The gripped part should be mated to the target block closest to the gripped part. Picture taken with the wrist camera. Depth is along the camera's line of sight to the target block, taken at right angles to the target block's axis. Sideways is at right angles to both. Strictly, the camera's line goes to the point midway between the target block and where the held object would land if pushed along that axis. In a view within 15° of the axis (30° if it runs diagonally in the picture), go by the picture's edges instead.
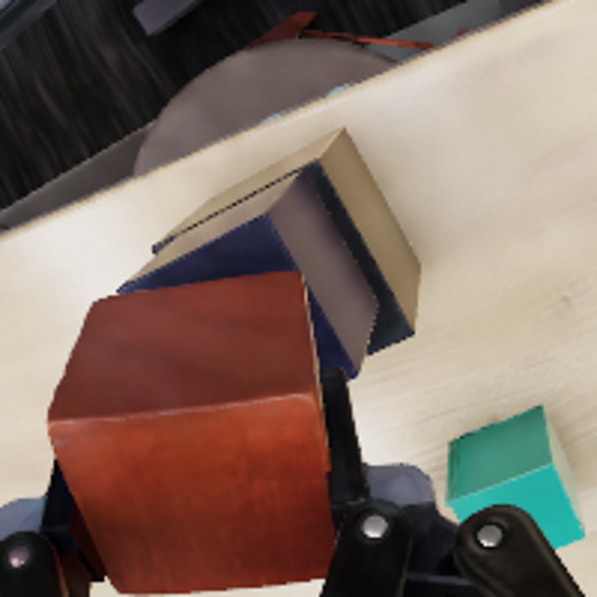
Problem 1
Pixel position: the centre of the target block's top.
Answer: (234, 334)
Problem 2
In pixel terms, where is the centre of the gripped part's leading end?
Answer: (216, 371)
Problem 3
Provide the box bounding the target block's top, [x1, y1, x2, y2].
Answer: [114, 213, 360, 437]
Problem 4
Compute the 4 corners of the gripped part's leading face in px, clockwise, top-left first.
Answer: (92, 295), (302, 264), (329, 435), (143, 458)
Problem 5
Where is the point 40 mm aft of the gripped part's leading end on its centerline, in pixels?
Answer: (206, 480)
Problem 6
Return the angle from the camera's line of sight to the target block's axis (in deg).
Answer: 30°
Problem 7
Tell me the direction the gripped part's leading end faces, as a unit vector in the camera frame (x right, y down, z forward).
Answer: [0.04, -0.29, 0.95]
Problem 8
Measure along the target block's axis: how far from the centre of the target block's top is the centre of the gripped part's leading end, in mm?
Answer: 14.6 mm
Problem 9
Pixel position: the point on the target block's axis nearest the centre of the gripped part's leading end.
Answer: (217, 359)
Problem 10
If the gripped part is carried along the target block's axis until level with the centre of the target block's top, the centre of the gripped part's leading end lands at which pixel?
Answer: (232, 346)
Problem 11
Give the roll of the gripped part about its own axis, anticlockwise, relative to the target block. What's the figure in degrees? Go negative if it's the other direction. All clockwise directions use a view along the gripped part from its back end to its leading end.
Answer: -21
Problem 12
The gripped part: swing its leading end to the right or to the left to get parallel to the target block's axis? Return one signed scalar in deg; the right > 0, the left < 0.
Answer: 15
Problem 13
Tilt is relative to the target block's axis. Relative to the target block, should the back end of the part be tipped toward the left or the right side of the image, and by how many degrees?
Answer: Toward the left side, 15 degrees
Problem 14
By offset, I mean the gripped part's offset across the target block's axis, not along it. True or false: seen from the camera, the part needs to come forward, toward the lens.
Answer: True
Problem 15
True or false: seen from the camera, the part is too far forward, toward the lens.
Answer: False
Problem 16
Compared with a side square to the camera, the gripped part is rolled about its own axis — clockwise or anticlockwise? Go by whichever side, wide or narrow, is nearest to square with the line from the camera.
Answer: Anticlockwise
